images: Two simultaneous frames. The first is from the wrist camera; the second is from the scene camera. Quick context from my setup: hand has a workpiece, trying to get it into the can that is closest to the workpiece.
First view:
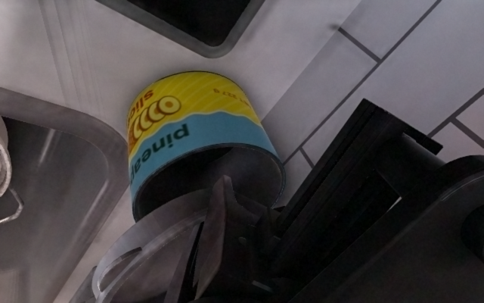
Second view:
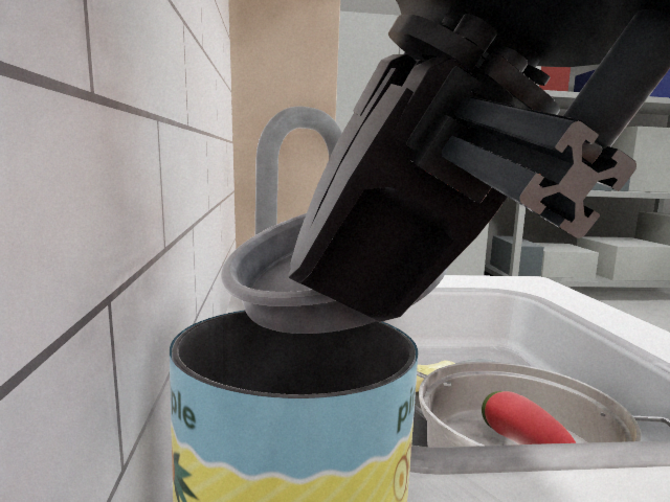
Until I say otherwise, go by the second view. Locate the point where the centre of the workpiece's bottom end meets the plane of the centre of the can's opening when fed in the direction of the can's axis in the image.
(342, 327)

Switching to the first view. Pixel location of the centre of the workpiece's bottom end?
(175, 247)

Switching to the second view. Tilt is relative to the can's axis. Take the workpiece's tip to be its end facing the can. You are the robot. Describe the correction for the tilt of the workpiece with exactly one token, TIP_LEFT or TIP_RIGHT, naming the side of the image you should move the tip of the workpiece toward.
TIP_LEFT

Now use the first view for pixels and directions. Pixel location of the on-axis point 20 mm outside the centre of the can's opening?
(226, 243)

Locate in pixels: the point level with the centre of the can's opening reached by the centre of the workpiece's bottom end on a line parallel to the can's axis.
(170, 213)

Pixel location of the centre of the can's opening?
(214, 200)

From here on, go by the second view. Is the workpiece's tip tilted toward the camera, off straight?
No.

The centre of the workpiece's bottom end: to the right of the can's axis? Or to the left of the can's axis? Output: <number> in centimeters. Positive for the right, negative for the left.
1.28

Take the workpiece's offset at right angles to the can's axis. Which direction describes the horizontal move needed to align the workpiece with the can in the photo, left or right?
Left

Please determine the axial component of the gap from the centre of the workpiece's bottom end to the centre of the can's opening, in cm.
1.53 cm

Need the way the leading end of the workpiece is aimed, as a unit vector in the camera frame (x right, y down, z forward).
[0.23, 0.90, 0.37]

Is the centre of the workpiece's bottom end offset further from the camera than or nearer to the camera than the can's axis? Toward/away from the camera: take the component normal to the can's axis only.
Further

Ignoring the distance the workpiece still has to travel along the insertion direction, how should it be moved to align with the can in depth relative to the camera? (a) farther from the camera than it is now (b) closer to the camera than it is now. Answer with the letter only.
b

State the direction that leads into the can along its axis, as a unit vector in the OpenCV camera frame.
[-0.04, 0.98, 0.18]

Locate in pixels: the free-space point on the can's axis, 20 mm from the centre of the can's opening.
(298, 268)

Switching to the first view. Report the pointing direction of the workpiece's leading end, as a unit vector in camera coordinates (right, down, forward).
[-0.60, -0.61, 0.52]

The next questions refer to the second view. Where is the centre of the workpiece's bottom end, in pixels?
(345, 276)

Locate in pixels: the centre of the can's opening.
(296, 341)

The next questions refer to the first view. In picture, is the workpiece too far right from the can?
No
